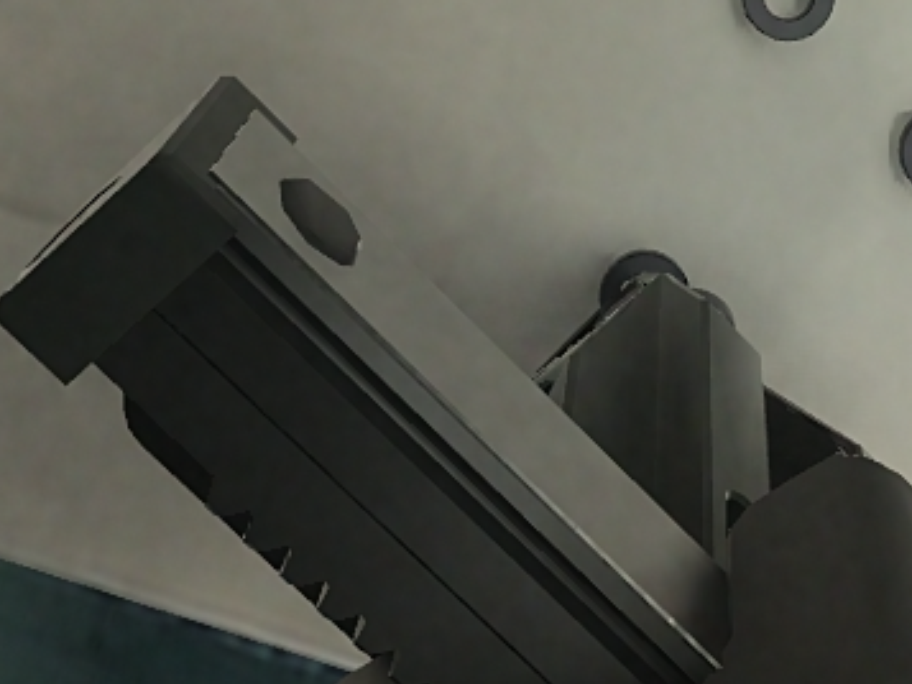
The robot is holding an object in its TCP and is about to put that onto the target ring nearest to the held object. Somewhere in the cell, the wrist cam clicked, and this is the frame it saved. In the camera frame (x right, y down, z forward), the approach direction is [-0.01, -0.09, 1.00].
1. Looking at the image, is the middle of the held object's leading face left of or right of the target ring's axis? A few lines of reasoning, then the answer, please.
Leading end at (689, 327), target ring at (645, 298)
Gap along the axis ≈ 1.2 mm
Pushed straight on, it lands at (689, 324)
Its miss has a component of 37.3 px right
Scale that way ≈ 9.69 px/mm
Offset = 37.3 / 9.69 = 3.8 mm
Answer: right

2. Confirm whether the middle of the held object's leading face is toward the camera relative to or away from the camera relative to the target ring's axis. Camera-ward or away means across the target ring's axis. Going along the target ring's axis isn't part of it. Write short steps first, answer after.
Leading end at (689, 327), target ring at (645, 298)
Gap along the axis ≈ 1.2 mm
Pushed straight on, it lands at (689, 324)
Its miss has a component of 35.0 px away from the camera
Scale that way ≈ 9.49 px/mm
Offset = 35.0 / 9.49 = 3.7 mm
Answer: away

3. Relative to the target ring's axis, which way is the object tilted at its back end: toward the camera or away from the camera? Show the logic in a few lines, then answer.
Leading end at (689, 327)
10 mm back along its center line: (688, 378)
If it were straight, that would be at (697, 356)
The difference has a component of 19.9 px away from the camera
At about 10.07 px/mm, that's 19.9 / 10.07 = 2.0 mm
Its back end leans asin(2.0 / 10) = 12° that way, so its leading end points toward the camera
Answer: away

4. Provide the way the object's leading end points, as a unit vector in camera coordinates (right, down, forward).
[0.07, -0.30, 0.95]

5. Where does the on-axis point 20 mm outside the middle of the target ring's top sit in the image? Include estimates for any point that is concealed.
(655, 355)

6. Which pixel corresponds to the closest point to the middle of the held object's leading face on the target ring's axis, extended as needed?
(645, 301)
